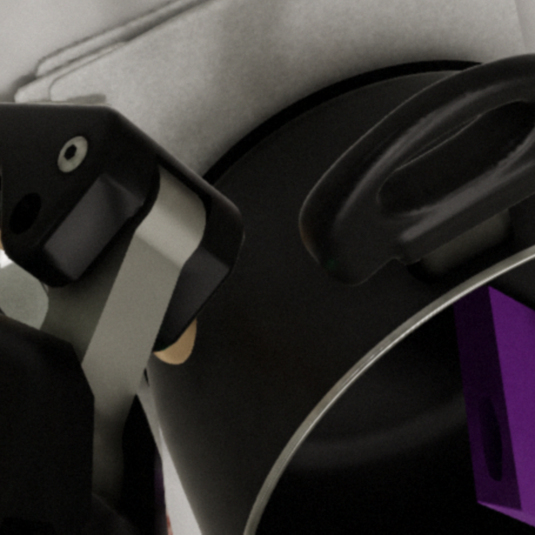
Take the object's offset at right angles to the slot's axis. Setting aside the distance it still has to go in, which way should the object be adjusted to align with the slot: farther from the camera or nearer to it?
Nearer

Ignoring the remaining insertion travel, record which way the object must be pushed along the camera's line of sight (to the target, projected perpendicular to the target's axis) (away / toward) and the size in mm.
Toward, 2 mm

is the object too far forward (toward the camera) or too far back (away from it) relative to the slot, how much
too far back, 2 mm

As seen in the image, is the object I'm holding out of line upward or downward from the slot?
downward

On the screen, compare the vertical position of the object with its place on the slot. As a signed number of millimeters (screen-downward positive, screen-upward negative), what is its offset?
+9 mm

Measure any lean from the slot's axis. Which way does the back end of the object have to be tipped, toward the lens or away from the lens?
Away from the lens

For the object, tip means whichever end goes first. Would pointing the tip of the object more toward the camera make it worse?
No
